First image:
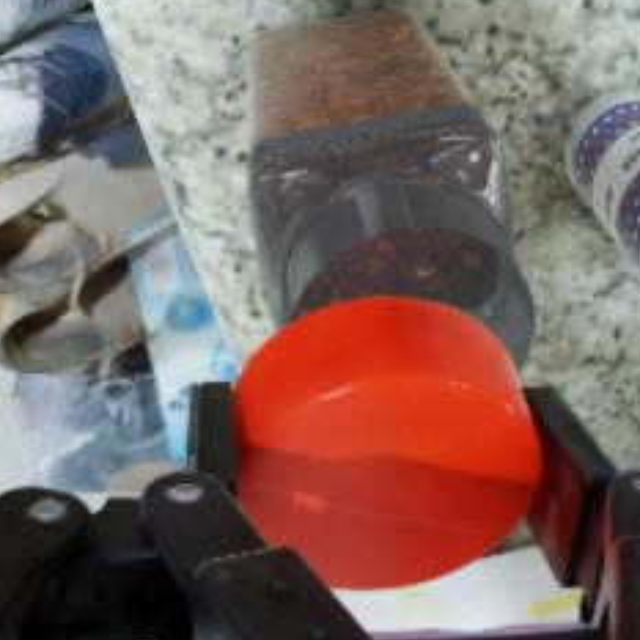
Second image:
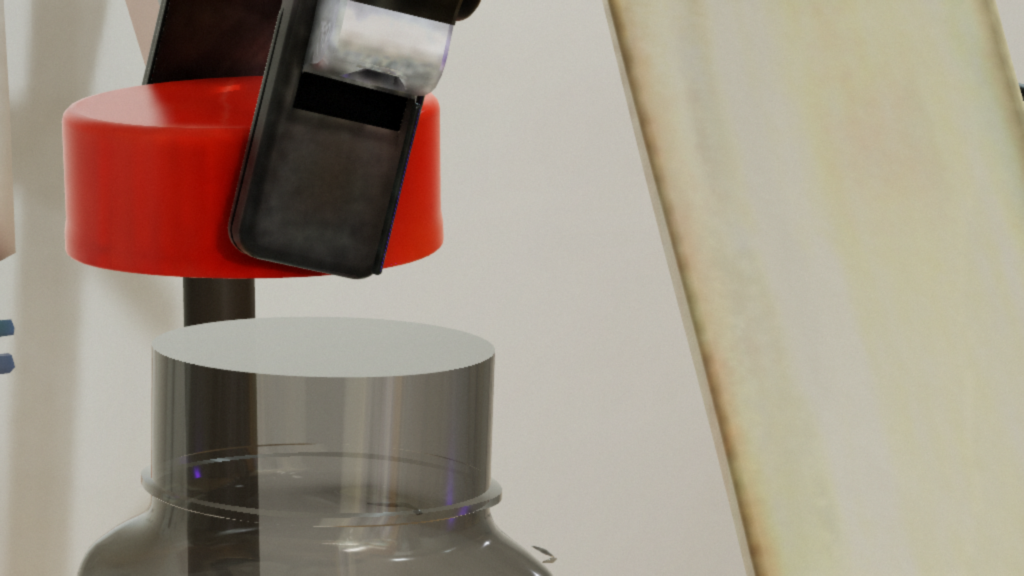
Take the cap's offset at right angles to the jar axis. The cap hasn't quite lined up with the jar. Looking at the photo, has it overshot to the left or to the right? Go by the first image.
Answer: It has overshot to the left.

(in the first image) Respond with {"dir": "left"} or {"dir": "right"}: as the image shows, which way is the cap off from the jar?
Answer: {"dir": "left"}

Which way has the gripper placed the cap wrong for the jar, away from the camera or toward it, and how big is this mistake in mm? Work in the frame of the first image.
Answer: Away from the camera, 5 mm.

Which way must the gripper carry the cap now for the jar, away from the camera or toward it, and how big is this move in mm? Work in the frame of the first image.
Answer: Toward the camera, 5 mm.

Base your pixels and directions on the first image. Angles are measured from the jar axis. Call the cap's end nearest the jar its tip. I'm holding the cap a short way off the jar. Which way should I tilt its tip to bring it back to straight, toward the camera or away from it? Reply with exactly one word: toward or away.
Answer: away
